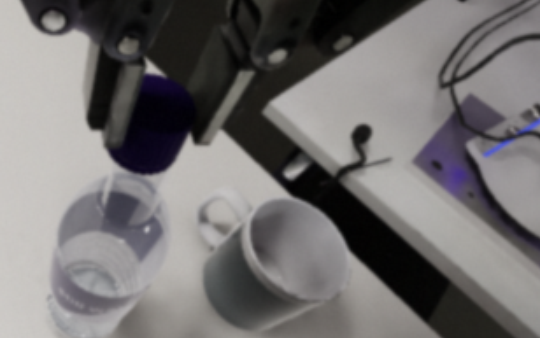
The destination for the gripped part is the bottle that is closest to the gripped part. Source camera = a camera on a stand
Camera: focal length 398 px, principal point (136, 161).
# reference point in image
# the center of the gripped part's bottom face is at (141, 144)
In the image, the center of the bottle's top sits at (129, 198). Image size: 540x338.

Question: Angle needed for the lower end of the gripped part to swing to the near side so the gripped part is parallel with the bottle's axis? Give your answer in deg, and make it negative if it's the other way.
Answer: -1

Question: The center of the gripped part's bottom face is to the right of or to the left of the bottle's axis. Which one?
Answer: Left

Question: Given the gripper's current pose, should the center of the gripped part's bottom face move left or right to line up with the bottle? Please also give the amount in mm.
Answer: Right, 4 mm

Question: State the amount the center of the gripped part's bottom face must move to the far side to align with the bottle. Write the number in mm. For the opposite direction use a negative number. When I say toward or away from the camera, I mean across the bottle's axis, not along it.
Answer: -4

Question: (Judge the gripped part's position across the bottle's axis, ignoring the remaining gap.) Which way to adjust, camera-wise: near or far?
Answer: Near.

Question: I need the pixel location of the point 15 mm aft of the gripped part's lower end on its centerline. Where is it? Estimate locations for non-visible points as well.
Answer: (150, 120)

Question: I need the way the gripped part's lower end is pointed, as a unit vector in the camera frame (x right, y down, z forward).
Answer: [-0.23, 0.58, 0.79]

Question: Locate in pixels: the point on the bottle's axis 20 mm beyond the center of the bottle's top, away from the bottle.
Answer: (139, 175)

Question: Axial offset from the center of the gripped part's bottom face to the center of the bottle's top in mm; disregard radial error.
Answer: 34 mm

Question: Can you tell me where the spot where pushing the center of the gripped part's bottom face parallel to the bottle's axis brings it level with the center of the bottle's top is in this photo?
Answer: (124, 188)

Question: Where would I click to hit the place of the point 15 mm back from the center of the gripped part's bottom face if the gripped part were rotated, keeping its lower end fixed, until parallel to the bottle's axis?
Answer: (150, 120)

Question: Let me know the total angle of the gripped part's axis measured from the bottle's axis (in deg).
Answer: 1°
